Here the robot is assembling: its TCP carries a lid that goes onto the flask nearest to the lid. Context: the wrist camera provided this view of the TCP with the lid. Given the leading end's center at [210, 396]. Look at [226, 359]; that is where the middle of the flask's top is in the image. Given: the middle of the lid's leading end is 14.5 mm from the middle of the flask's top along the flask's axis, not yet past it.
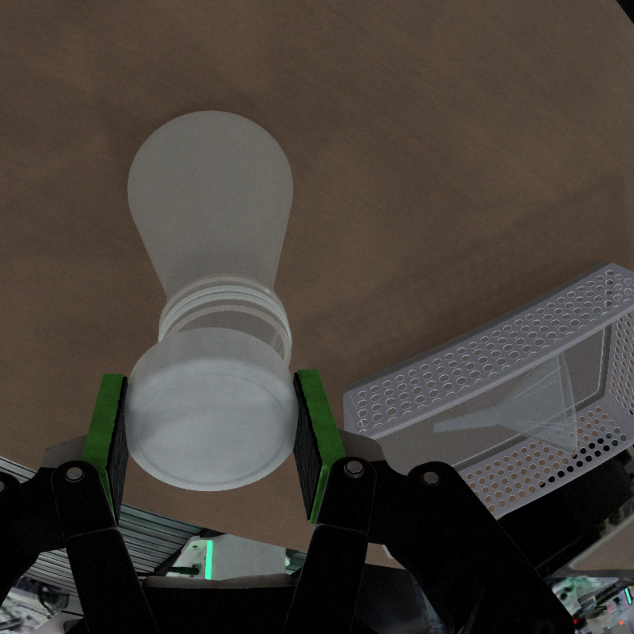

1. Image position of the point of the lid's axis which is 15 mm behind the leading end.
[211, 427]
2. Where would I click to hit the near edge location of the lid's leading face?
[204, 325]
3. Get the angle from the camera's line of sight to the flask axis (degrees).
41°
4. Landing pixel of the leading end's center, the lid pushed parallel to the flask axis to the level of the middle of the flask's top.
[208, 367]
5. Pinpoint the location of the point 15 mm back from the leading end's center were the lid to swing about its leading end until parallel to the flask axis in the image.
[211, 430]
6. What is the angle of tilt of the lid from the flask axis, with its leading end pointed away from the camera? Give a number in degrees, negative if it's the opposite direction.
6
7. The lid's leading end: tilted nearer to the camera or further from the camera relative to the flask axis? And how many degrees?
Further, 6°
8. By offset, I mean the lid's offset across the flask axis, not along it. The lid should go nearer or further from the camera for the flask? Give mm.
Nearer, 3.2 mm.
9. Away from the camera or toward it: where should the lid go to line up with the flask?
Toward it
